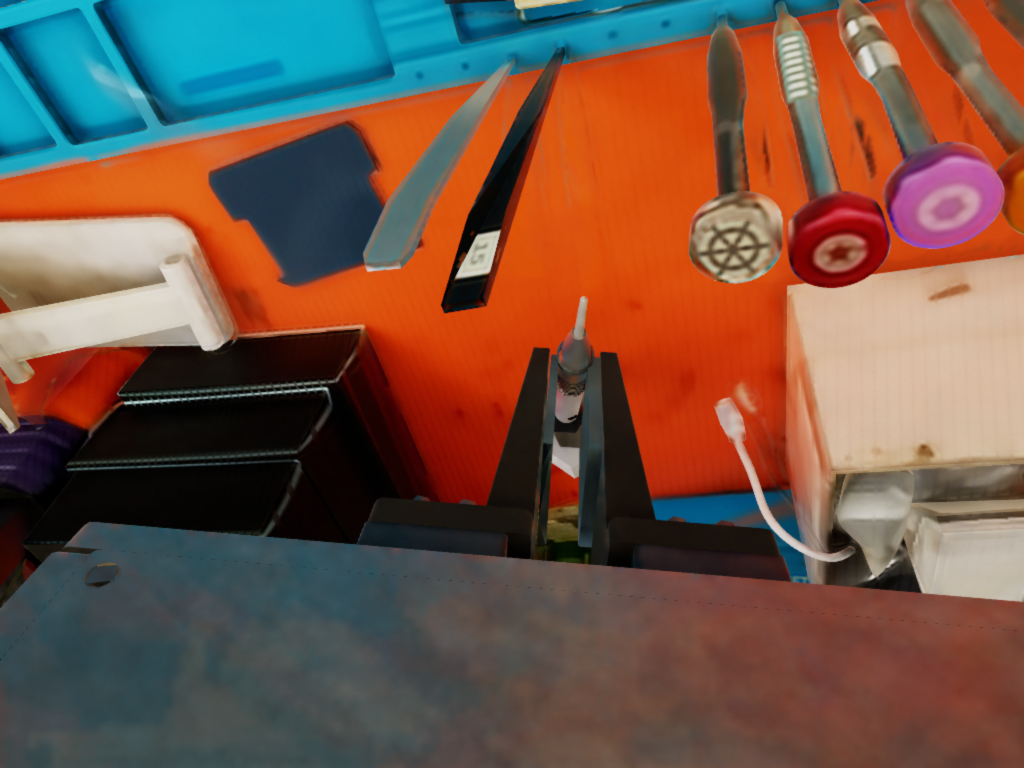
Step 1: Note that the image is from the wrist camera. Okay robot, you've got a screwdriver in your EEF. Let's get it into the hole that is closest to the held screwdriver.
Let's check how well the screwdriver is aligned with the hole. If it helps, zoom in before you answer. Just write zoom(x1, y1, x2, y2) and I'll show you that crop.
zoom(490, 350, 620, 480)
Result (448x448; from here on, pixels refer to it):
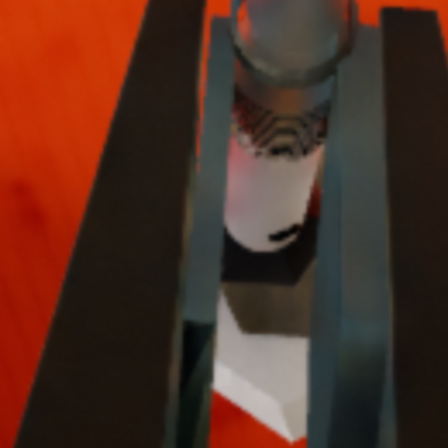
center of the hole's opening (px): [290, 261]
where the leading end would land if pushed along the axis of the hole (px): [263, 229]

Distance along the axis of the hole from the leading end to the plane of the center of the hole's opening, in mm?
Unclear from nearly end-on: probably 0 to 24 mm. A side view would help.

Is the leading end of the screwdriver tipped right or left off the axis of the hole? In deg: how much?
5 degrees left

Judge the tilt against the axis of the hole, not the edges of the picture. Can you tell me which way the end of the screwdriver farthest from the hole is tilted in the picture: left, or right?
Right

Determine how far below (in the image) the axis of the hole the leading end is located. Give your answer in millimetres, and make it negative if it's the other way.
-3.6

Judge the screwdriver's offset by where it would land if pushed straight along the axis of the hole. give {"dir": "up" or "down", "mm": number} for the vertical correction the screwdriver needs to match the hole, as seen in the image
{"dir": "down", "mm": 3.6}
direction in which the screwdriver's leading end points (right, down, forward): [0.05, 0.21, 0.98]
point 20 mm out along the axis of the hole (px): [279, 215]
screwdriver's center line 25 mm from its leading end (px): [269, 178]

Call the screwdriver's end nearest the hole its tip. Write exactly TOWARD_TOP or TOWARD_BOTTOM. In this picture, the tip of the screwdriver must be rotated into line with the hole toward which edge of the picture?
TOWARD_BOTTOM

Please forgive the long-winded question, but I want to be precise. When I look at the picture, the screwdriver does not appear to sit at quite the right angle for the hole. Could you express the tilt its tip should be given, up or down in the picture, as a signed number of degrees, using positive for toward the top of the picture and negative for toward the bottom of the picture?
-4°
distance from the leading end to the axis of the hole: 4.5 mm
